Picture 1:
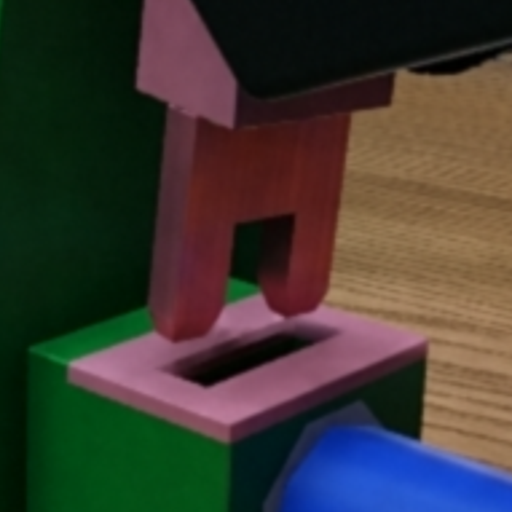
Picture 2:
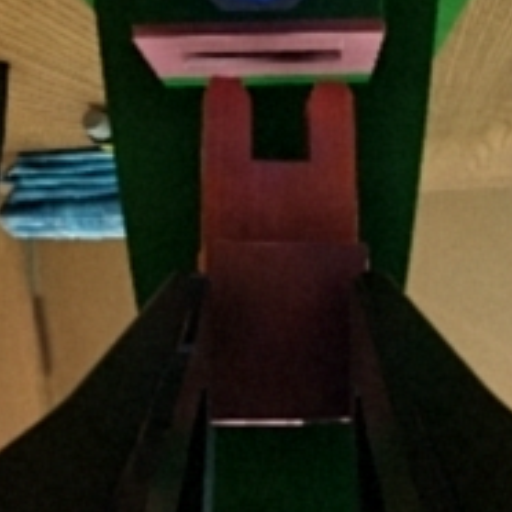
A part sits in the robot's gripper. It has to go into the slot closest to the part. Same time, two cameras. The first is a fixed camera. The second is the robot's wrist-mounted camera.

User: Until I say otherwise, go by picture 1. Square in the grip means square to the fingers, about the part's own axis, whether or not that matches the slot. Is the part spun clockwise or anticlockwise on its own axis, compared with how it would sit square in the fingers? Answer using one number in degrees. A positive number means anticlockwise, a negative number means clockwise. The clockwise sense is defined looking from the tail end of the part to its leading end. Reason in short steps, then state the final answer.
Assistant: Across its leading end, its midline runs from [160, 340] to [309, 307]
Square in the fingers, that would run from [170, 346] to [299, 302]
So it's rolled about 8° clockwise
So: -8

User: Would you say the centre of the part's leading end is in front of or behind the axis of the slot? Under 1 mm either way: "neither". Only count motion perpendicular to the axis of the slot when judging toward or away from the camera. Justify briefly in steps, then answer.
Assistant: Picture 1: leading end at [237, 323], slot at [252, 349]
Picture 2: leading end at [277, 80], slot at [261, 57]
Let g be the gap along the axis, d the offset away from picture 1's camera, and s the offset to the right in picture 1
s ≈ -1.6 mm
In picture 1 it looks 2.5 mm out along the axis: 0.93 g + 0.36 d = 2.5
In picture 2 it looks 2.2 mm across the axis (right is positive): -0.76 d - 0.65 s = 2.2
Solving: g = 3.3 mm, d = -1.5 mm
So: in front

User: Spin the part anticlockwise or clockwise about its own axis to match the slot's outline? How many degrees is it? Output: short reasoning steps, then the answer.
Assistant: Across its leading end, its midline runs from [160, 340] to [309, 307]
Matched to the slot, that would run from [172, 347] to [297, 301]
So it's rolled about 10° clockwise
So: 10° anticlockwise

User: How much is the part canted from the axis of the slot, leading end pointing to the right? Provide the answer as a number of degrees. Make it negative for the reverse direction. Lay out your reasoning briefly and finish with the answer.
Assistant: Leading end at [237, 323]
20 mm back along its center line: [259, 129]
If it were straight, that would be at [245, 125]
The difference has a component of 14.4 px to the right
At about 10.66 px/mm, that's 14.4 / 10.66 = 1.4 mm
Its tail end leans asin(1.4 / 20) = 4° that way, so its leading end points to the left
So: -4

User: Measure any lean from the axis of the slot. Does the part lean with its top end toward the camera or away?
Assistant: toward

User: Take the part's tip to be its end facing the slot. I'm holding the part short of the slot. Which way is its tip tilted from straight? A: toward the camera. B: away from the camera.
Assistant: B

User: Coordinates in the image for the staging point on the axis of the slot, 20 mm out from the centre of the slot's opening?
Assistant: [261, 155]

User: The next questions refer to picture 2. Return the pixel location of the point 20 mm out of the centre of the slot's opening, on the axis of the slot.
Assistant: [263, 203]

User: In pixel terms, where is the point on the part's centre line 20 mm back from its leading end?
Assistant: [278, 226]

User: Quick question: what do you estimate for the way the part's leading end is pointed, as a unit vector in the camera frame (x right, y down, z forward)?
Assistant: [0.00, -0.93, 0.36]

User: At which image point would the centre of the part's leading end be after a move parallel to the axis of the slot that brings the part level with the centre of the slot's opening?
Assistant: [277, 57]

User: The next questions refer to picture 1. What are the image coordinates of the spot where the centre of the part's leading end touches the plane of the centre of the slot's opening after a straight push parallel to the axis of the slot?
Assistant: [235, 354]
